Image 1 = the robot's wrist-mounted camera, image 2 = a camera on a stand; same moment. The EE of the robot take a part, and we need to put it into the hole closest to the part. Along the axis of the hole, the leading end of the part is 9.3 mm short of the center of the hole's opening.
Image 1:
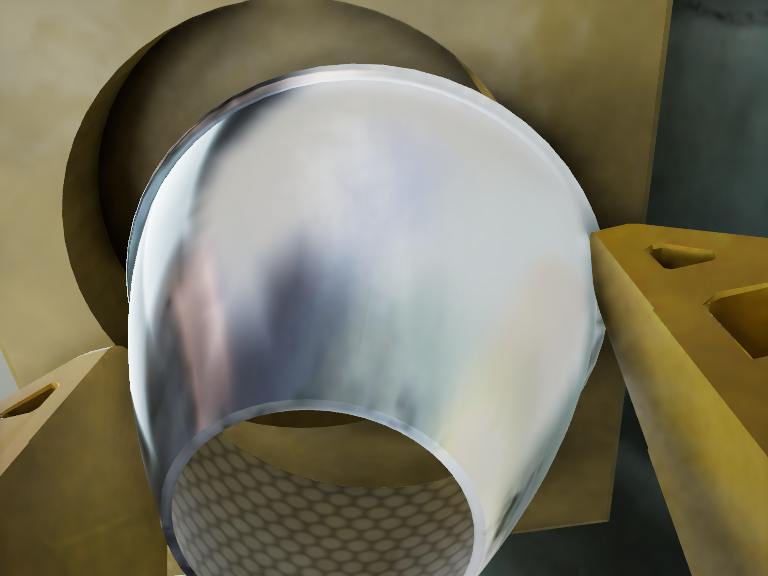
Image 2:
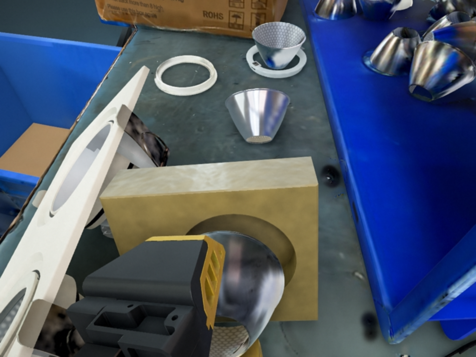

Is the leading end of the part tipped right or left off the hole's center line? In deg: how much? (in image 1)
8° right
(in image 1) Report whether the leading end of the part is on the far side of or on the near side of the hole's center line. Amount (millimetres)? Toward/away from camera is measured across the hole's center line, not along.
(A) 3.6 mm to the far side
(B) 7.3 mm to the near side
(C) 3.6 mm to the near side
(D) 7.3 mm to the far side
D
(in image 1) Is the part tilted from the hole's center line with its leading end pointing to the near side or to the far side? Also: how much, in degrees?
3° to the far side
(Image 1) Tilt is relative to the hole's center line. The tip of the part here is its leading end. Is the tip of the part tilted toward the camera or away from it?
away
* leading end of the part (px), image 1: x=363, y=313
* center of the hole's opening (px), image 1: x=306, y=249
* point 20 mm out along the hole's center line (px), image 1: x=303, y=310
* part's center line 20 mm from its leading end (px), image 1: x=350, y=384
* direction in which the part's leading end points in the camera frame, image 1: [0.06, -0.43, 0.90]
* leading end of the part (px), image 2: x=224, y=282
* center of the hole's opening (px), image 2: x=236, y=262
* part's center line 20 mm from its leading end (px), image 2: x=223, y=304
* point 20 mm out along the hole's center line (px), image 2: x=234, y=285
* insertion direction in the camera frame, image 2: [0.06, -0.49, 0.87]
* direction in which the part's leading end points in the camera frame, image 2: [0.01, -0.36, 0.93]
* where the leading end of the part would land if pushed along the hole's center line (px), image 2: x=225, y=272
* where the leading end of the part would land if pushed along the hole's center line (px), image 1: x=360, y=286
